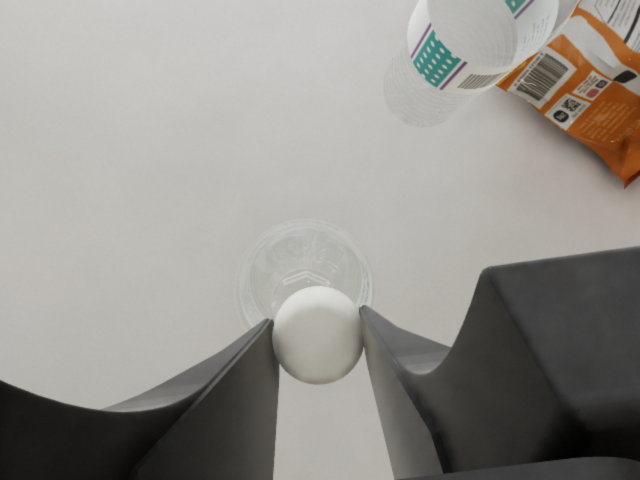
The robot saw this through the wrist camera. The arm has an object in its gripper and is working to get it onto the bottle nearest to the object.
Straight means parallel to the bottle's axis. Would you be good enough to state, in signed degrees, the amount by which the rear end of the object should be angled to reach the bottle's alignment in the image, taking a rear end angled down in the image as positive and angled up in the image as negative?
-5°

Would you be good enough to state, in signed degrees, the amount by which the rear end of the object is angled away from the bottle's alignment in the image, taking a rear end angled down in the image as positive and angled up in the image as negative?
+5°

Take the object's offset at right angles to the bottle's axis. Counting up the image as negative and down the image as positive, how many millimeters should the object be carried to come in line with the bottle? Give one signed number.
-6 mm

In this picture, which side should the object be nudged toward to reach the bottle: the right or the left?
It should be nudged toward the left.

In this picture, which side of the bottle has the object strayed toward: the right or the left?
It has strayed toward the right.

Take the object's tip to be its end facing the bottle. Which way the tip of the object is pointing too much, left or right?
It points too much to the right.
